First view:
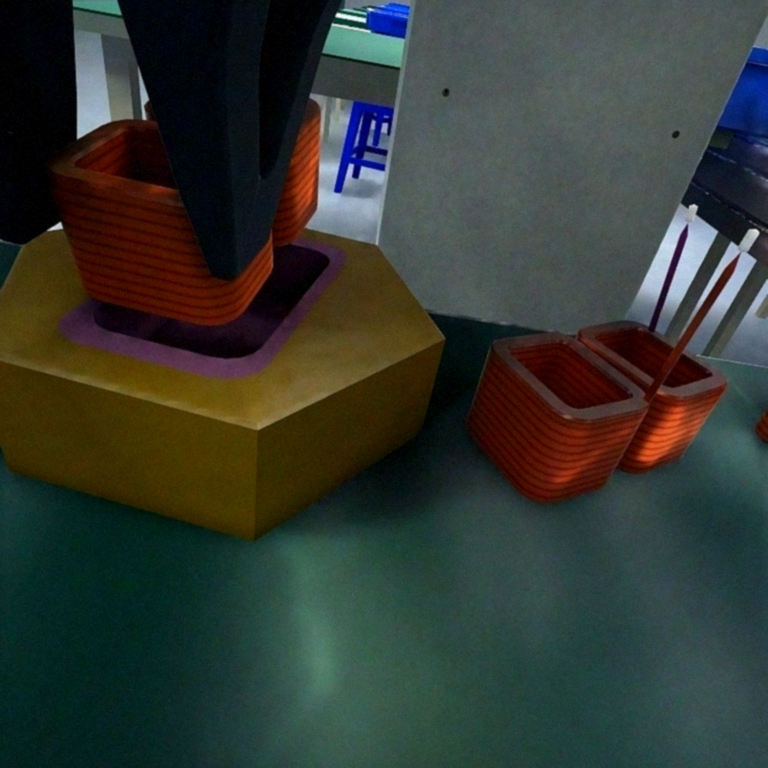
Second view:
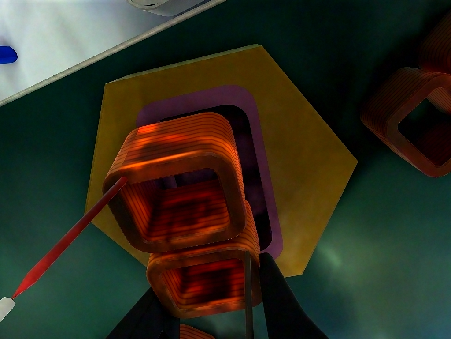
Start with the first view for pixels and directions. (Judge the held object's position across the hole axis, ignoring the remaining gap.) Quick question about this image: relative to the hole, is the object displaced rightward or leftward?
It's displaced leftward.
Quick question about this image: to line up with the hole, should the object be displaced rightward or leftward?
It should be displaced rightward.
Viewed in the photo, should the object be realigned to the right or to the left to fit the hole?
Right
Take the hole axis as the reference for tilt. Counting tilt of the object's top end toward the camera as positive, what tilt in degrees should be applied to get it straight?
-9°
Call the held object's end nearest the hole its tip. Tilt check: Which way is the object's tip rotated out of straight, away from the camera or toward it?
The tip is rotated 9° away from the camera.
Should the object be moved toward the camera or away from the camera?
toward the camera
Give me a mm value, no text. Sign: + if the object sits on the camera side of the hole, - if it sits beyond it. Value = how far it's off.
-4.1
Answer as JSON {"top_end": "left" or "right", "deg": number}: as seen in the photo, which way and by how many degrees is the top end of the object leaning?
{"top_end": "left", "deg": 4}
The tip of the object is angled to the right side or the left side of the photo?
It is angled to the right side.
